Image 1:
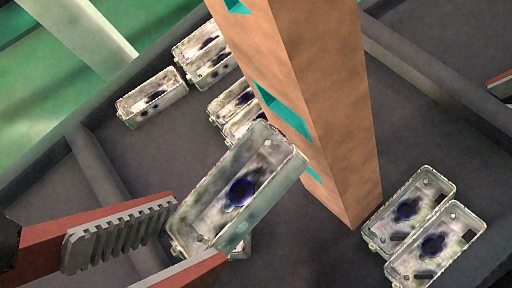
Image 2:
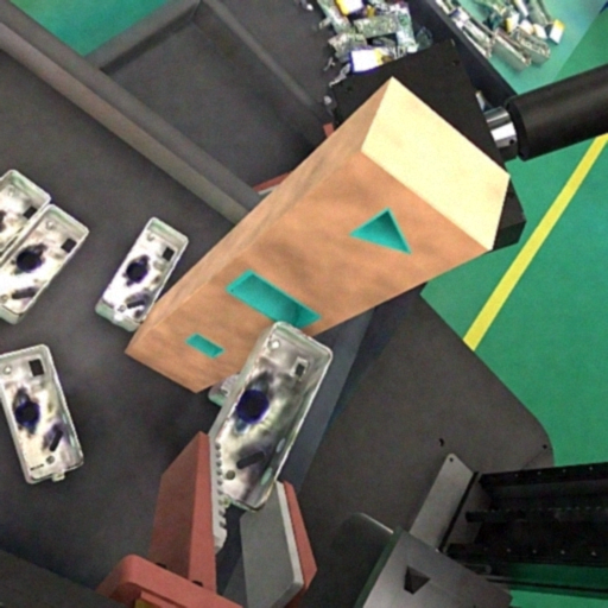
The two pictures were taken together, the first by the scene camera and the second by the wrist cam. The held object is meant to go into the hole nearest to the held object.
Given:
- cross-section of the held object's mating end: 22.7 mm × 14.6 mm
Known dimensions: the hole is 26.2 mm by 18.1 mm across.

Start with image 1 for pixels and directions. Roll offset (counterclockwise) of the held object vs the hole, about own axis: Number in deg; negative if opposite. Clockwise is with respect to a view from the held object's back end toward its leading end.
6

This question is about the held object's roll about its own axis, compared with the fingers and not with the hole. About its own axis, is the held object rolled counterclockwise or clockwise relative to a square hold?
Counterclockwise

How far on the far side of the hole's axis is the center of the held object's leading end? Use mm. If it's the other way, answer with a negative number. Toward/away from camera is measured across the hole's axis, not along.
-10.4

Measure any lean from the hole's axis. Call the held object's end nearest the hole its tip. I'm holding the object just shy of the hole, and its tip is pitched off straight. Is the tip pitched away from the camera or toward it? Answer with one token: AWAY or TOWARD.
TOWARD

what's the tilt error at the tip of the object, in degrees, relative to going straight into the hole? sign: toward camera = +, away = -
+8°
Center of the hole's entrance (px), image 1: (282, 111)
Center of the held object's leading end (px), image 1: (287, 136)
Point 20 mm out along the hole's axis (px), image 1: (246, 146)
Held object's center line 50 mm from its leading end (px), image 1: (198, 236)
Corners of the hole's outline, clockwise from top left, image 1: (254, 82), (300, 118), (309, 140), (266, 105)
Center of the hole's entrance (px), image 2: (272, 303)
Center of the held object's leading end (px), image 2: (300, 335)
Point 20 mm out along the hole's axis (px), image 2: (250, 351)
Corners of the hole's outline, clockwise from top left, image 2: (229, 291), (252, 273), (316, 315), (290, 329)
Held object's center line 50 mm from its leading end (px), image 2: (232, 473)
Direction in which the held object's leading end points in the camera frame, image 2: [0.42, -0.83, 0.36]
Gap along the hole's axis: 7.5 mm
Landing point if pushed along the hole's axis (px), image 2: (308, 317)
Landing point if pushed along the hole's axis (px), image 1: (301, 122)

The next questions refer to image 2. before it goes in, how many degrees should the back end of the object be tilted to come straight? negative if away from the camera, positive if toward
+8°

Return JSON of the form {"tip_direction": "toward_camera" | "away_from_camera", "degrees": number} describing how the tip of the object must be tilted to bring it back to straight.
{"tip_direction": "away_from_camera", "degrees": 8}
